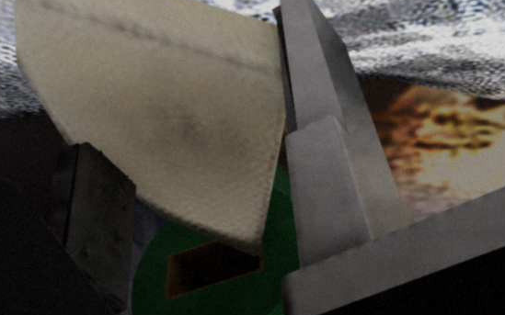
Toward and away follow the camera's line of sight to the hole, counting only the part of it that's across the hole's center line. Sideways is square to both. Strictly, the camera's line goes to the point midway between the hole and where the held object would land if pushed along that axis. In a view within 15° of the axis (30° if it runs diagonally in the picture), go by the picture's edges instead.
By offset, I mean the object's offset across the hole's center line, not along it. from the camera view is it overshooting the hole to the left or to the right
to the right

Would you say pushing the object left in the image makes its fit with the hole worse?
No

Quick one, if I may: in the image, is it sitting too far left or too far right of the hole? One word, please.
right

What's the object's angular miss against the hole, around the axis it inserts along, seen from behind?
9 degrees clockwise

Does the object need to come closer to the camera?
No.

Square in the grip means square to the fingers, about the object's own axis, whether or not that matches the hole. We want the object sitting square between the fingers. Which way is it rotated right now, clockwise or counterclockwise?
Right now it's rotated clockwise, by 11°.

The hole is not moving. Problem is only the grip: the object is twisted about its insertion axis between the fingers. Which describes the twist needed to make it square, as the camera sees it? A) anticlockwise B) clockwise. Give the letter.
A

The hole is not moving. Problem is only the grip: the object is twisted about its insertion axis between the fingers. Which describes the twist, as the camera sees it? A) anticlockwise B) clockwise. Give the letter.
B
